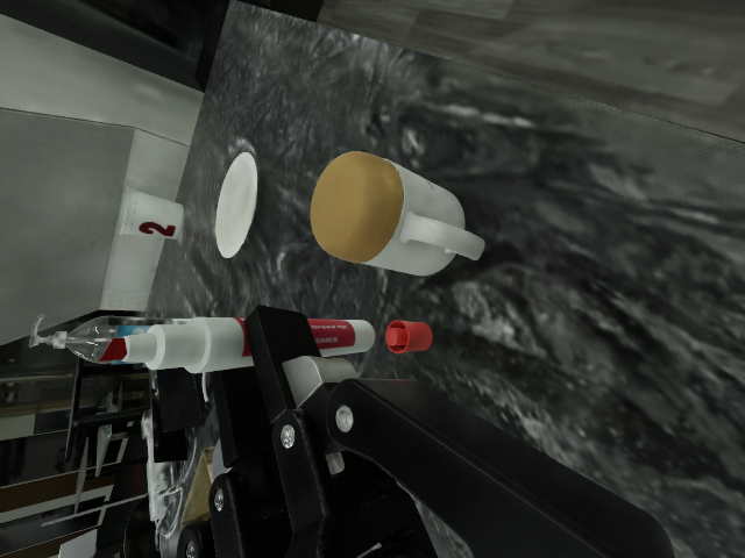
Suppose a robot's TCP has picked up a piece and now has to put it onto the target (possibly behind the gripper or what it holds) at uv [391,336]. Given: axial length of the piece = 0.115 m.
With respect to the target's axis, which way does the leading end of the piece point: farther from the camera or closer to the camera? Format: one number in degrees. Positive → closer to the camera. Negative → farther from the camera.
-15

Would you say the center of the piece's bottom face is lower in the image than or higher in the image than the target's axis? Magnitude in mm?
higher, 1 mm

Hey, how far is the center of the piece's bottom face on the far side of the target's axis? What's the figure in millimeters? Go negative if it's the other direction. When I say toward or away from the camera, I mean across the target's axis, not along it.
+8

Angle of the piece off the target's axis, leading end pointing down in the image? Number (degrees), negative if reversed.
-1

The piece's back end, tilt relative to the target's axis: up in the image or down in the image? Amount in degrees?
down, 1°

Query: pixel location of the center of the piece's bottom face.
(362,335)

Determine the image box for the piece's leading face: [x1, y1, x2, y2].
[349, 320, 375, 351]

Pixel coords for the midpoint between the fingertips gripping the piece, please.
(256,338)

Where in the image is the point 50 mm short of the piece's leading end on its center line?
(295,339)

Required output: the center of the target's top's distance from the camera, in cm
18.1 cm

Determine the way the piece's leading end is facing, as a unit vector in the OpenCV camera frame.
[0.53, 0.12, 0.84]

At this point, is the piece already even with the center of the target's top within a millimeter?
no

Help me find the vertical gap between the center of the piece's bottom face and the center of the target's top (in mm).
14 mm

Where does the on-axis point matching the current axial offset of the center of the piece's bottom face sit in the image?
(373,337)

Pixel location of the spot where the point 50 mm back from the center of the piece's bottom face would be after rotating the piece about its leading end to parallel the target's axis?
(277,337)

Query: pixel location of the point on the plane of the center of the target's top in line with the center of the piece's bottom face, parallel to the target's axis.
(380,335)
